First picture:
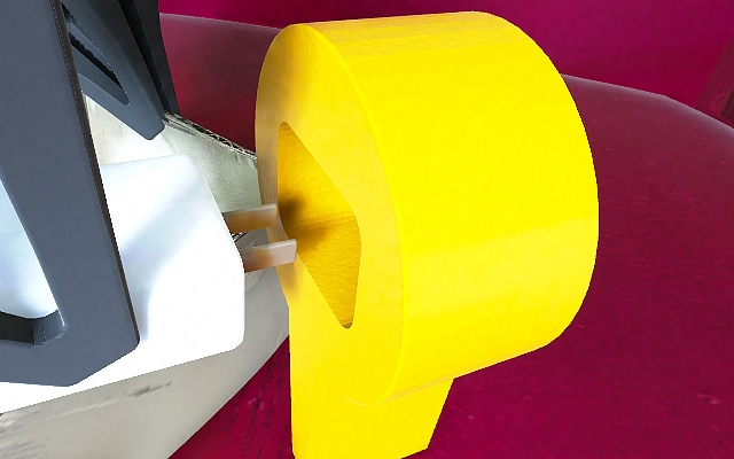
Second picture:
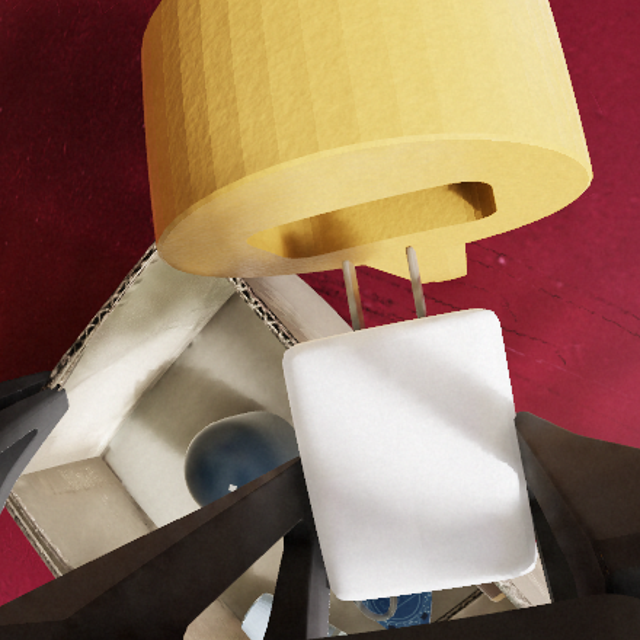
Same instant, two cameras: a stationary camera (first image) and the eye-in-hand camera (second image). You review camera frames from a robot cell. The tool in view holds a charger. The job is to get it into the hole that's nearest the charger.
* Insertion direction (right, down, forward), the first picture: [0.89, -0.20, 0.40]
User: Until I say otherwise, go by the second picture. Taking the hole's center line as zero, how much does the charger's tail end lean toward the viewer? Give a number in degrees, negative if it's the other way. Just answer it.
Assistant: 0
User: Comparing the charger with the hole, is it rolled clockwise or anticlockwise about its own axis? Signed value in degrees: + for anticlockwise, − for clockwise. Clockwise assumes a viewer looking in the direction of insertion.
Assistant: -4
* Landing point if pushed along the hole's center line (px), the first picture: (310, 226)
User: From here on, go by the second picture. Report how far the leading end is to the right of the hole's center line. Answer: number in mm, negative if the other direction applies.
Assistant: -1
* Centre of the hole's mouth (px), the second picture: (376, 223)
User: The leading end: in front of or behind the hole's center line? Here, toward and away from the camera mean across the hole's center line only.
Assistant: Behind
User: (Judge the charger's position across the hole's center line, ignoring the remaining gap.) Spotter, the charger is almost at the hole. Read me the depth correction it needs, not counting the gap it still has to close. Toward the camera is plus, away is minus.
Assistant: +2 mm
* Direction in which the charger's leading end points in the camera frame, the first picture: [0.89, -0.19, 0.40]
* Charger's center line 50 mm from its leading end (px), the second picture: (424, 502)
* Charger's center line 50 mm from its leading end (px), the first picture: (36, 282)
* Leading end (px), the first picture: (286, 231)
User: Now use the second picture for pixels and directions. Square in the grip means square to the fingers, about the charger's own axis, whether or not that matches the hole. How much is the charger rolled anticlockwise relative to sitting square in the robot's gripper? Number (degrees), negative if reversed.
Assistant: -1
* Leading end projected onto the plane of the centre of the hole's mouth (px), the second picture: (373, 226)
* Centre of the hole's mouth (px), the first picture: (312, 221)
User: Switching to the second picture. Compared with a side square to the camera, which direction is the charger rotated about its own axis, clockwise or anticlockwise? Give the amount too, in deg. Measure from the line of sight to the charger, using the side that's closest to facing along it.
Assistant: Anticlockwise, 8°
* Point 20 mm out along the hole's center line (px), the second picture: (394, 322)
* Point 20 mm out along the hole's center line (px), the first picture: (224, 239)
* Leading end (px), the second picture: (378, 254)
